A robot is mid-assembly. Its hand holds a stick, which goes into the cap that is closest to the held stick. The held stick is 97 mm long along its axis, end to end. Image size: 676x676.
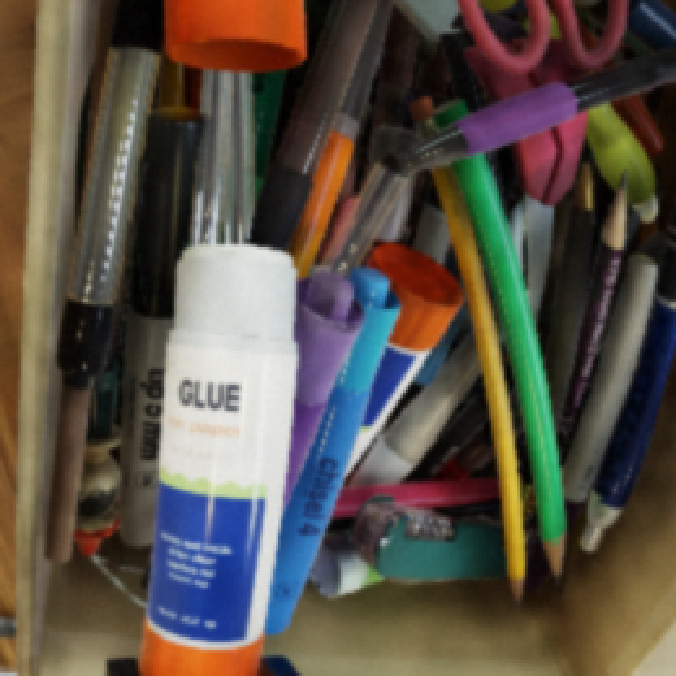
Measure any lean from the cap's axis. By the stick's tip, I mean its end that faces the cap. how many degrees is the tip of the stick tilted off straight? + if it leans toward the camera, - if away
-8°
